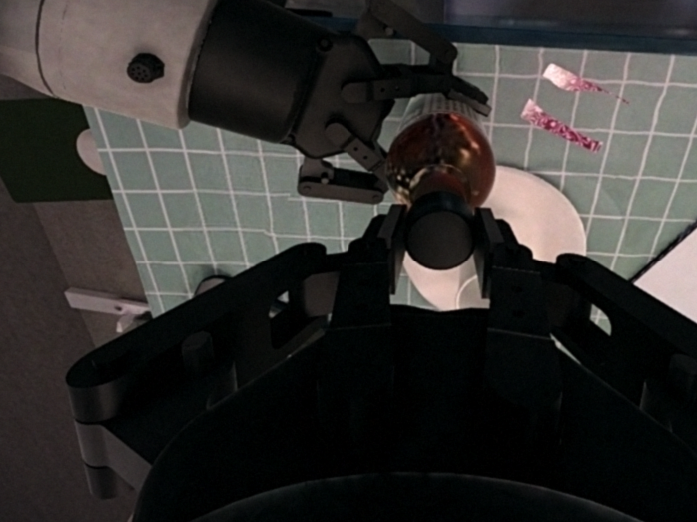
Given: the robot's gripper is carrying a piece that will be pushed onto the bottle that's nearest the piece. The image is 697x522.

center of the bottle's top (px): [439, 208]
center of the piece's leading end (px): [440, 221]
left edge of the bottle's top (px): [412, 207]
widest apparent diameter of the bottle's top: 55 px
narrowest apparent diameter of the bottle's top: 48 px
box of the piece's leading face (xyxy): [406, 190, 474, 251]
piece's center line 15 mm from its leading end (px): [440, 239]
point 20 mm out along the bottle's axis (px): [439, 233]
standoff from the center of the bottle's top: 3.4 mm
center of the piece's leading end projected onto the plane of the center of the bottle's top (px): [440, 217]
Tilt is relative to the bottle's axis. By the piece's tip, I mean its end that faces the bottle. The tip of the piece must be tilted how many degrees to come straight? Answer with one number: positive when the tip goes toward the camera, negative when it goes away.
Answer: +4°
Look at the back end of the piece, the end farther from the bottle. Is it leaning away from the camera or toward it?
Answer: Toward it
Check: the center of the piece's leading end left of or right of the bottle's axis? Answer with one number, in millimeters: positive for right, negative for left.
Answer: 0.5
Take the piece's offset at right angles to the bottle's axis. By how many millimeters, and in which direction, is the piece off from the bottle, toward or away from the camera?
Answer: 4.9 mm away from the camera
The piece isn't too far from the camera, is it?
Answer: Yes, it is.
